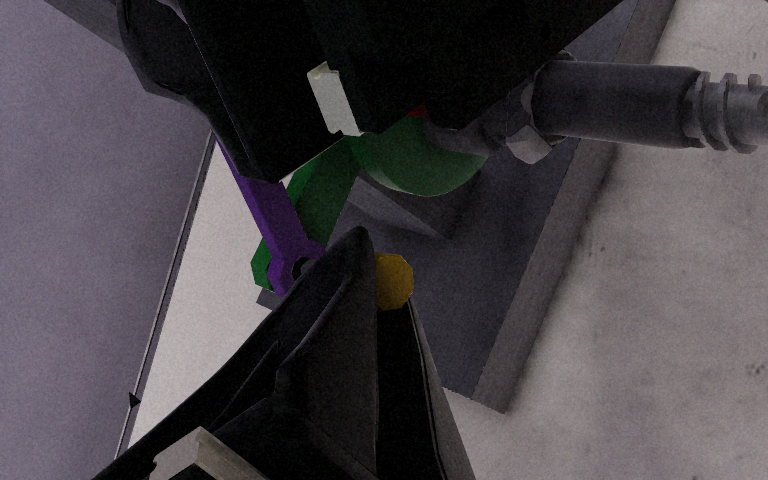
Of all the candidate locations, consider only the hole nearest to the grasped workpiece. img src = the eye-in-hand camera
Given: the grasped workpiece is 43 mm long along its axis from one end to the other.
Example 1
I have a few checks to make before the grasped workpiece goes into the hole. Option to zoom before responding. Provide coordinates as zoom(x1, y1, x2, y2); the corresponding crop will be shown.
zoom(240, 220, 340, 320)
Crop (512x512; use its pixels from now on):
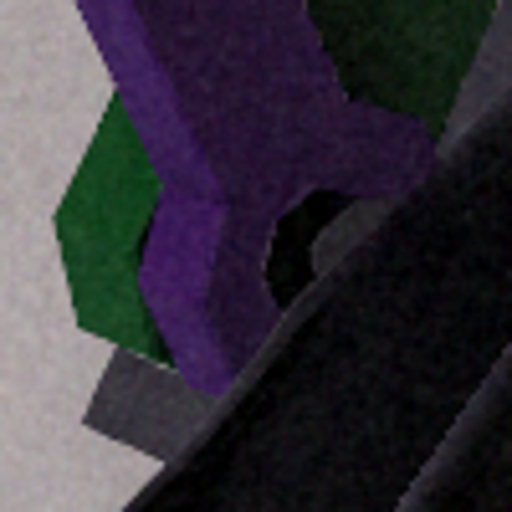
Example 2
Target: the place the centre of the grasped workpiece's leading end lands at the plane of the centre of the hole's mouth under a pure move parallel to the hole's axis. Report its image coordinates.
(286, 237)
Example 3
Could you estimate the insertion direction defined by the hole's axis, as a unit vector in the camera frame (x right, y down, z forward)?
[-0.69, -0.19, 0.69]
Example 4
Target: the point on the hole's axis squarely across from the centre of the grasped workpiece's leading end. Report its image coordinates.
(381, 278)
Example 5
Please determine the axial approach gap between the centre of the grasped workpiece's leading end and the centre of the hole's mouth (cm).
0.40
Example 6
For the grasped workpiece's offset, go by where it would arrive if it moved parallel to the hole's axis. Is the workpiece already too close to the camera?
Yes
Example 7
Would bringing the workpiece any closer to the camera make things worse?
Yes
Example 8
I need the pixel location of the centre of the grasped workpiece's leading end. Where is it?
(330, 253)
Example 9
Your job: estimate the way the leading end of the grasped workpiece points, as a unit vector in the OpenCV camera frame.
[-0.56, -0.04, 0.83]
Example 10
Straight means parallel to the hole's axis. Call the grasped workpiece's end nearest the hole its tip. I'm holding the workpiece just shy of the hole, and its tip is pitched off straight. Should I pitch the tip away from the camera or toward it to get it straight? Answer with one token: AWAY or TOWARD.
TOWARD
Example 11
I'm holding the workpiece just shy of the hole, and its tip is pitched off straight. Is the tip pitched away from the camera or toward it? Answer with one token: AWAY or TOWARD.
AWAY
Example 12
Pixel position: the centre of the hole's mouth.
(336, 262)
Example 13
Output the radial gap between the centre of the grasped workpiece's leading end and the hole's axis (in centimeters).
0.41
